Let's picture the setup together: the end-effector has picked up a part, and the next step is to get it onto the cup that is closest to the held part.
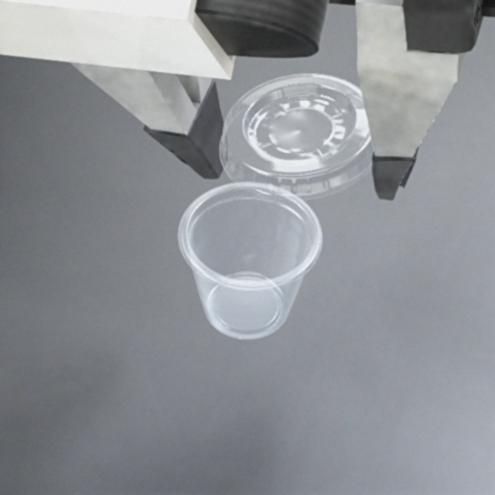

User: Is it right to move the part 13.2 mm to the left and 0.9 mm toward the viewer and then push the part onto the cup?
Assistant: No. Swing the part's top 9 degrees to the right and 2 degrees toward the viewer, pivoting on its lower end. Then make that move, and guide it straight on.

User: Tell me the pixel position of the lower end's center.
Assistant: [302, 142]

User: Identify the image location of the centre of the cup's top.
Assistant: [250, 232]

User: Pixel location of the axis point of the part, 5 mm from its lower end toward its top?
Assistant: [300, 128]

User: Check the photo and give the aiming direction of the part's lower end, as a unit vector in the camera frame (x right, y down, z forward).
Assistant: [0.12, 0.69, 0.71]

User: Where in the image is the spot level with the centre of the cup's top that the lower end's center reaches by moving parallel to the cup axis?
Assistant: [294, 233]

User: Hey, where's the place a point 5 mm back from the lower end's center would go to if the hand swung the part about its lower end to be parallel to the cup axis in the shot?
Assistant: [303, 129]
